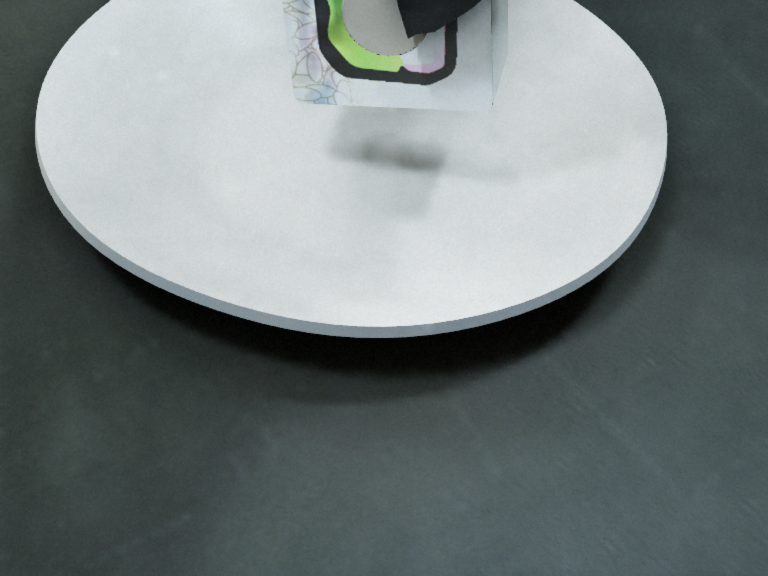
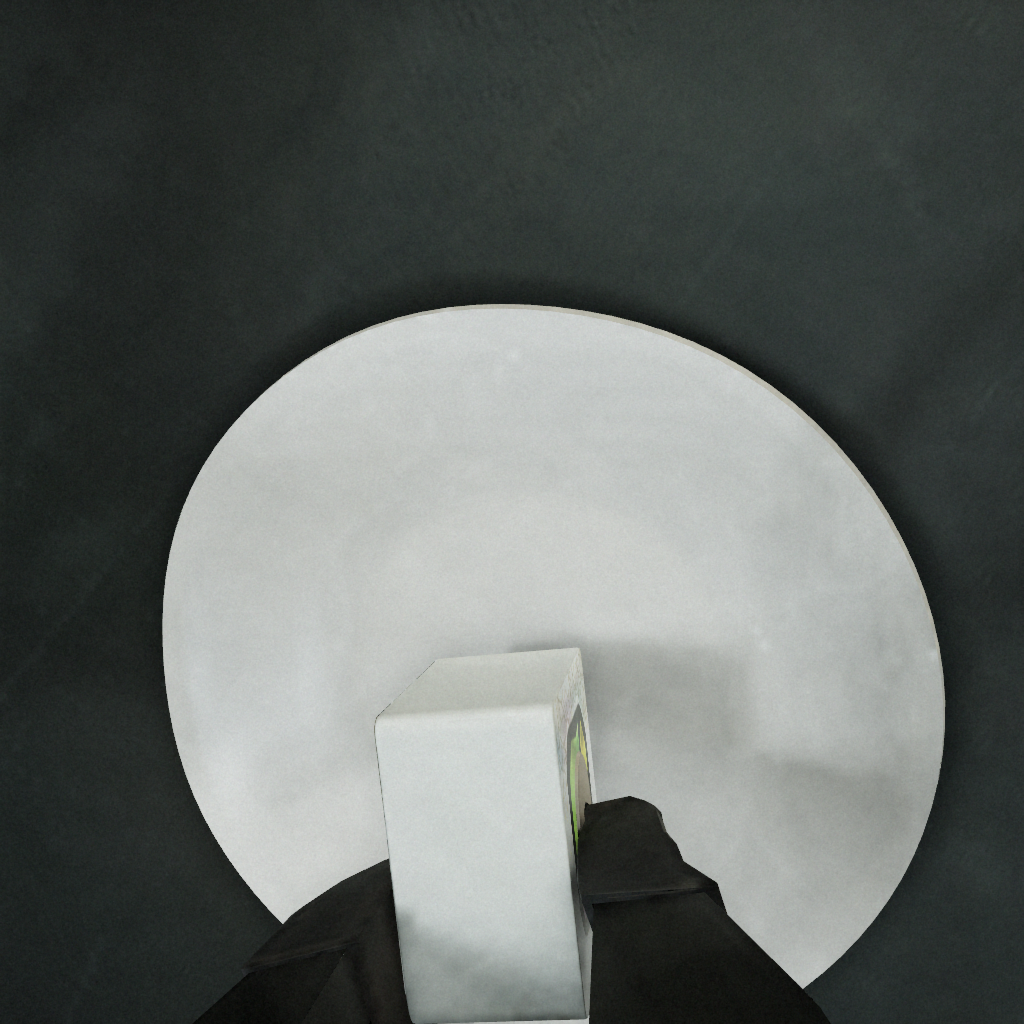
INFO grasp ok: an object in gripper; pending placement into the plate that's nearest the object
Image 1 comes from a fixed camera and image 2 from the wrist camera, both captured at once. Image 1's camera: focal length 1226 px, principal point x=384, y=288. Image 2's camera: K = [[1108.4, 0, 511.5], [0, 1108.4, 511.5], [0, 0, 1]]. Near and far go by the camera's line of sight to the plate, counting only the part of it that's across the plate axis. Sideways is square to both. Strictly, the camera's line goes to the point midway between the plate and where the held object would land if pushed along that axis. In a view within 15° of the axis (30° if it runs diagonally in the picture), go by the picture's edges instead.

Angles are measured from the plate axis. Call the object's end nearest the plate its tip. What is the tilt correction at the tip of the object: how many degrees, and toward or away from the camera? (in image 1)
8° away from the camera

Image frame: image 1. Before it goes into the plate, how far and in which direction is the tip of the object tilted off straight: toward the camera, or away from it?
8° toward the camera

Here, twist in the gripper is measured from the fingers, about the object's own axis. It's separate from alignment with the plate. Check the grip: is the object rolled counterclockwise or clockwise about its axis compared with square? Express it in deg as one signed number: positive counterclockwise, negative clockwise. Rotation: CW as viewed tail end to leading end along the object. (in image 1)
-9

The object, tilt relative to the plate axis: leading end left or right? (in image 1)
Right

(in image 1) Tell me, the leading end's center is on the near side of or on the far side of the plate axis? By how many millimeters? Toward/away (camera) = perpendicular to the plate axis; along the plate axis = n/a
0.4 mm to the near side
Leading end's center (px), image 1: x=403, y=80
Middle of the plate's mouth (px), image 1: x=357, y=98
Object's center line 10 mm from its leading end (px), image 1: x=400, y=32
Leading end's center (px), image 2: x=522, y=775
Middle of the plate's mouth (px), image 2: x=516, y=707
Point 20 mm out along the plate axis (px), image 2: x=480, y=766
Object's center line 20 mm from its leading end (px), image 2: x=502, y=821
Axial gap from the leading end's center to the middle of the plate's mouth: 5.3 mm
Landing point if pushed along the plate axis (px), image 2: x=530, y=759
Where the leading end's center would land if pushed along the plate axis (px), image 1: x=401, y=103
